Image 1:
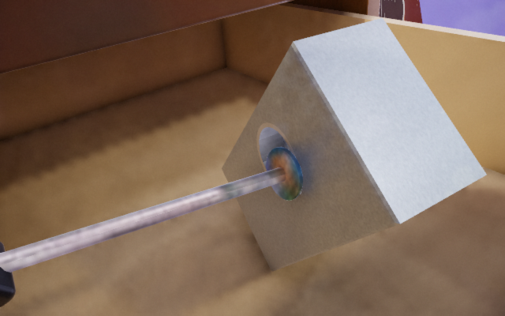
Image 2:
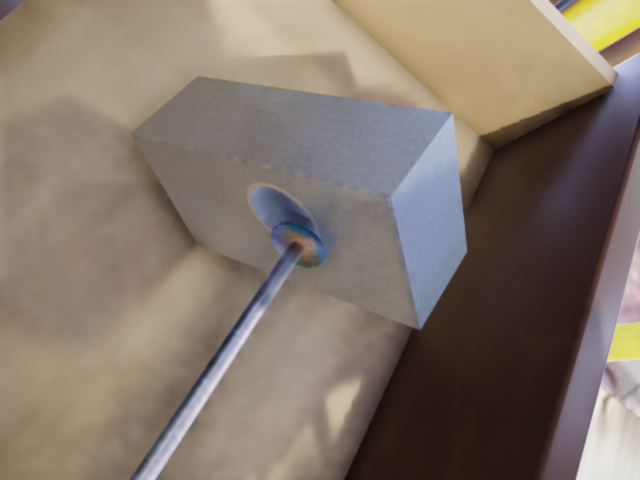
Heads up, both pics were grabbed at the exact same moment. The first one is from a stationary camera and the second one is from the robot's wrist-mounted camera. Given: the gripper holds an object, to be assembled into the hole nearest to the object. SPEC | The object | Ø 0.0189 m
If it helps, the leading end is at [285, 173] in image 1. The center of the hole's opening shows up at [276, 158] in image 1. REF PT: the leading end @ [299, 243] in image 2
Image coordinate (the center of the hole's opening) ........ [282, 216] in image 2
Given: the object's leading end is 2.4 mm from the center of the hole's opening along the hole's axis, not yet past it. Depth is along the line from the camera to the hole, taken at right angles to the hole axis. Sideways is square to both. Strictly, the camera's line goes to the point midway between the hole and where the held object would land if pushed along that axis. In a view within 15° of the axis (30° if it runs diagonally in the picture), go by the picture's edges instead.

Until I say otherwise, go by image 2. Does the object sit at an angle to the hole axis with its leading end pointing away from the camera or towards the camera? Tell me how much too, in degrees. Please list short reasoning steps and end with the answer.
If it were straight, the object would be seen about 63° from end-on
It's seen about 56° from end-on
Its back end leans 63 - 56 = 7° towards the camera, so its leading end points away from the camera
So: away, 7°

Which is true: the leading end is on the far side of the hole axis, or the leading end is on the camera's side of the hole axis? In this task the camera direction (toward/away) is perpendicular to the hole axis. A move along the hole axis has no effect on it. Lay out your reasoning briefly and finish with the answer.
Image 2: leading end at [299, 243], hole at [282, 216]
Image 1: leading end at [285, 173], hole at [276, 158]
Let g be the gap along the axis, d the offset away from image 2's camera, and s the offset to the right in image 2
s ≈ 9.2 mm
In image 2 it looks 2.7 mm out along the axis: 0.88 g + 0.47 d - 0.01 s = 2.7
In image 1 it looks 5.8 mm across the axis (down is positive): 0.88 d + 0.47 s = 5.8
Solving: g = 2.3 mm, d = 1.7 mm
So: far side

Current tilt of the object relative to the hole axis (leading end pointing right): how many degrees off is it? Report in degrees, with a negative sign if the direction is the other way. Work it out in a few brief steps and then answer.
Leading end at [299, 243]
50 mm back along its center line: [211, 375]
If it were straight, that would be at [195, 371]
The difference has a component of 14.1 px right
At about 3.78 px/mm, that's 14.1 / 3.78 = 3.7 mm
Its back end leans asin(3.7 / 50) = 4° that way, so its leading end points left
So: -4

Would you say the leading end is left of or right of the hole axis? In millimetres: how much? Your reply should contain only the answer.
right, 9.2 mm
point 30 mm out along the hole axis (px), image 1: [202, 188]
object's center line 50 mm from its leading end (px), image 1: [147, 217]
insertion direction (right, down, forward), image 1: [0.85, -0.33, 0.40]
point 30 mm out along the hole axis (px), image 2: [222, 287]
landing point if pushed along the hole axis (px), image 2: [303, 237]
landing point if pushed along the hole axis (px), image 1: [291, 170]

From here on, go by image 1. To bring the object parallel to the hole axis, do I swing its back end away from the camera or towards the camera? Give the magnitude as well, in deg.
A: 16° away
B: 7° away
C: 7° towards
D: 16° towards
B

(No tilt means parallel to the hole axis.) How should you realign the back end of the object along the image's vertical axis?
Tilt it down

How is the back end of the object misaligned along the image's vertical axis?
Tilted up
